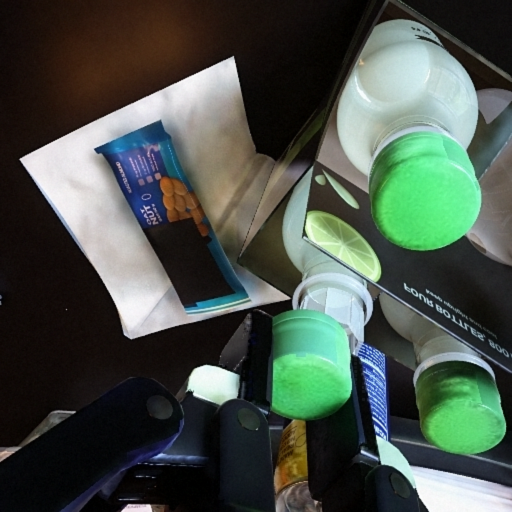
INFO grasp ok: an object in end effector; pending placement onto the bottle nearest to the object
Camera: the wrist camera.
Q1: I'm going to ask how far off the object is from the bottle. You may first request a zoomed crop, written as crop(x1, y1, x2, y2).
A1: crop(230, 200, 430, 400)
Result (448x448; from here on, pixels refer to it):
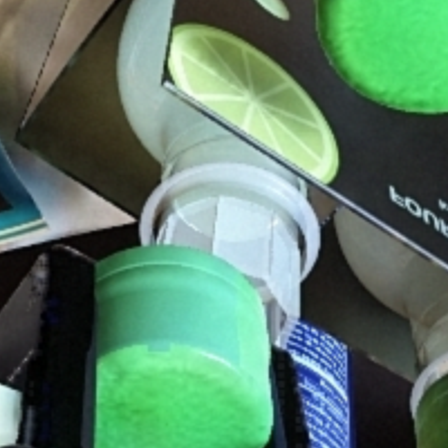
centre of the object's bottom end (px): (163, 322)
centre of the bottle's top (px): (219, 317)
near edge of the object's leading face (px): (172, 243)
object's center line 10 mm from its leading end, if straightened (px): (154, 378)
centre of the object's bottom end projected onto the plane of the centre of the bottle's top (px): (169, 288)
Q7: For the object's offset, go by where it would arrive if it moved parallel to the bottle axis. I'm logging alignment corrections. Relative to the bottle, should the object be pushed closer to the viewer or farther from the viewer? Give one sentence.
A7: It should be pushed farther from the viewer.
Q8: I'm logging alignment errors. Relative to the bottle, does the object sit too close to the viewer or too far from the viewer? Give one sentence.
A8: It sits too close to the viewer.
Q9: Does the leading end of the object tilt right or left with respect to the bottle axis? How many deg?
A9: left, 6.6°
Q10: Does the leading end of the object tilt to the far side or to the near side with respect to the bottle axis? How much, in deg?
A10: far side, 0.5°
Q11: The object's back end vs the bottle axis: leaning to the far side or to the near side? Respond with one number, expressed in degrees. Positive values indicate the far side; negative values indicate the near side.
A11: -0.5
